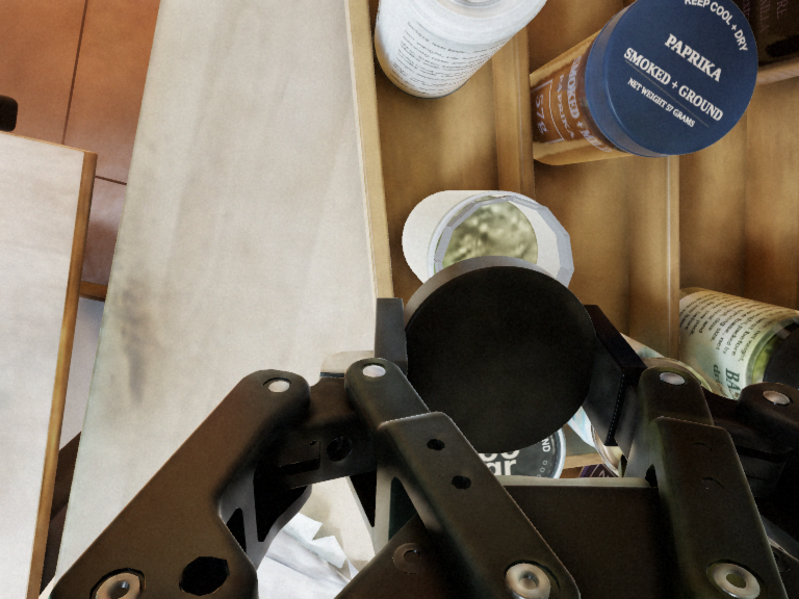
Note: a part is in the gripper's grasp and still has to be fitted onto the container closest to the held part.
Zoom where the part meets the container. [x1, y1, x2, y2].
[250, 70, 710, 530]
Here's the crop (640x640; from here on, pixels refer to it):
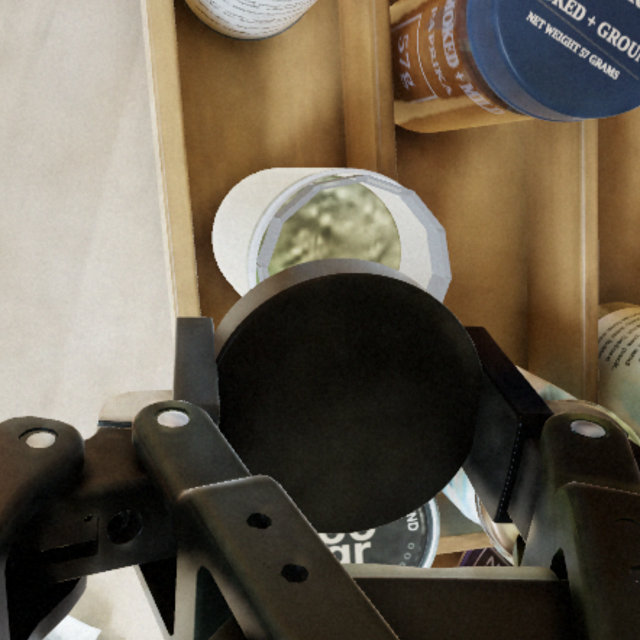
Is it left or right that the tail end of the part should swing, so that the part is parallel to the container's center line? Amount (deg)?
Right, 2°
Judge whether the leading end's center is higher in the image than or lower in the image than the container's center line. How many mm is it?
Lower, 17.5 mm
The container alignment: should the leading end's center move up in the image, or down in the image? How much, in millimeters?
Up, 17.5 mm
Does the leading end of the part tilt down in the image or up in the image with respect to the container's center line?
Up
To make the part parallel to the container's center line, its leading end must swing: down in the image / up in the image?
Down
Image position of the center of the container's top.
(357, 272)
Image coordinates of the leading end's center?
(331, 385)
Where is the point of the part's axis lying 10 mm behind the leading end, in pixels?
(342, 406)
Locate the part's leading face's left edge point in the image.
(199, 387)
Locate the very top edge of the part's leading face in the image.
(338, 256)
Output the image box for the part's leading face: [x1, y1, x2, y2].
[200, 257, 461, 502]
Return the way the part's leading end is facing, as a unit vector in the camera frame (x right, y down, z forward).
[-0.05, -0.29, 0.96]
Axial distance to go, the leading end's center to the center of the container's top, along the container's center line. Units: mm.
33.8 mm
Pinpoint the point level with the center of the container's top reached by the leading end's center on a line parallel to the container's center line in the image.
(297, 348)
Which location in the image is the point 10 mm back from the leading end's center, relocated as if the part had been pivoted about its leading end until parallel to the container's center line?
(344, 400)
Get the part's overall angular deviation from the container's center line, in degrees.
7°
